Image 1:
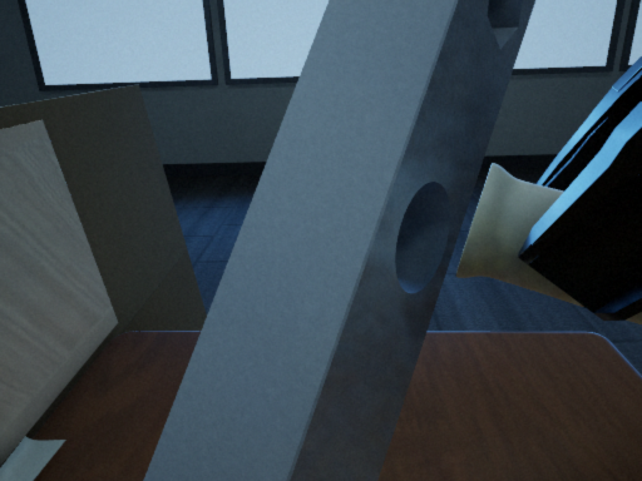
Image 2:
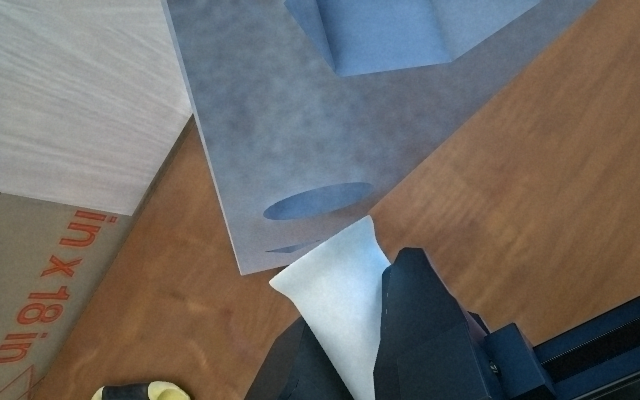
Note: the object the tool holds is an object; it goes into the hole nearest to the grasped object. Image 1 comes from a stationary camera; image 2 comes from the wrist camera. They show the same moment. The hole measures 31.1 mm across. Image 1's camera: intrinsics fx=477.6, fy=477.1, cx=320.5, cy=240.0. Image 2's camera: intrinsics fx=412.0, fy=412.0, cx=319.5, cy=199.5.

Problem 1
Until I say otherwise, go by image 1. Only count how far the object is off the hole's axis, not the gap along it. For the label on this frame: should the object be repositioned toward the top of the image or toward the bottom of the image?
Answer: Bottom
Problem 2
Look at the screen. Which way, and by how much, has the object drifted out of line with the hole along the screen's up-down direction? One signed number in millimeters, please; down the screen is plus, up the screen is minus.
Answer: -7.2 mm
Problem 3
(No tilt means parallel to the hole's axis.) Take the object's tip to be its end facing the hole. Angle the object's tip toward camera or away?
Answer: away
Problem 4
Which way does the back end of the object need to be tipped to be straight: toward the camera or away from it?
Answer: The back end needs to be tipped toward the camera.
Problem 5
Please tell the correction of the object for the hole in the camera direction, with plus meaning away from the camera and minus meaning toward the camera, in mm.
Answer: +2.5 mm
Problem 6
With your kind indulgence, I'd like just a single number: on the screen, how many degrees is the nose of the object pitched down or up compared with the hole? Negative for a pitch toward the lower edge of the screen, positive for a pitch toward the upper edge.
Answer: +5°
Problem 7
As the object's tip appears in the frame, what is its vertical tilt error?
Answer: Tip tilted up
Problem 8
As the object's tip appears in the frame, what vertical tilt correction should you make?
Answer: Tip tilted down
